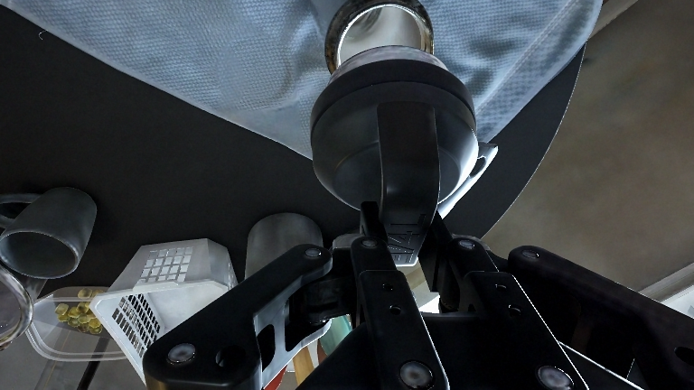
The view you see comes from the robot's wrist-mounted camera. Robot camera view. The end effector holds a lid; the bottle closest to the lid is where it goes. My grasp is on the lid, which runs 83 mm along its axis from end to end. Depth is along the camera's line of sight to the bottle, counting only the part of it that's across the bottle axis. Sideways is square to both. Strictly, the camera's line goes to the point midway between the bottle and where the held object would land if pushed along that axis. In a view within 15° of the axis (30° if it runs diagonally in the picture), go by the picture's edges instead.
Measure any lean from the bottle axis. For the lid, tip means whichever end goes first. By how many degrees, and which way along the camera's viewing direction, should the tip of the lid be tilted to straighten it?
9.3° away from the camera

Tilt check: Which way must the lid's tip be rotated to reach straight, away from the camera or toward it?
The tip must be rotated 9.3° away from the camera.

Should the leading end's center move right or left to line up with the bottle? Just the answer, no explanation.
Right

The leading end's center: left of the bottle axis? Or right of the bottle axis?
Left

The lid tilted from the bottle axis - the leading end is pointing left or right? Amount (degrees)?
Right, 15.9°

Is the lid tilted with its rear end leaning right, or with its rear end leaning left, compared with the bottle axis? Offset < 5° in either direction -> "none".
Left

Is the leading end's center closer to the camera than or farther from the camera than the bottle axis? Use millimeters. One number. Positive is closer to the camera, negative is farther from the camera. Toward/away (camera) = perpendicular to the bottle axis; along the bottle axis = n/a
20.1
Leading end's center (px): (388, 102)
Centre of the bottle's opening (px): (385, 57)
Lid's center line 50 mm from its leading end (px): (395, 178)
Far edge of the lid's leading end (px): (415, 140)
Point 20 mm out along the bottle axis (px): (391, 66)
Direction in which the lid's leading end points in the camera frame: [0.00, -0.82, 0.58]
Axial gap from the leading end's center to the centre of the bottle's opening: 96.5 mm
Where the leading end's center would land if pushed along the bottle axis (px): (356, 44)
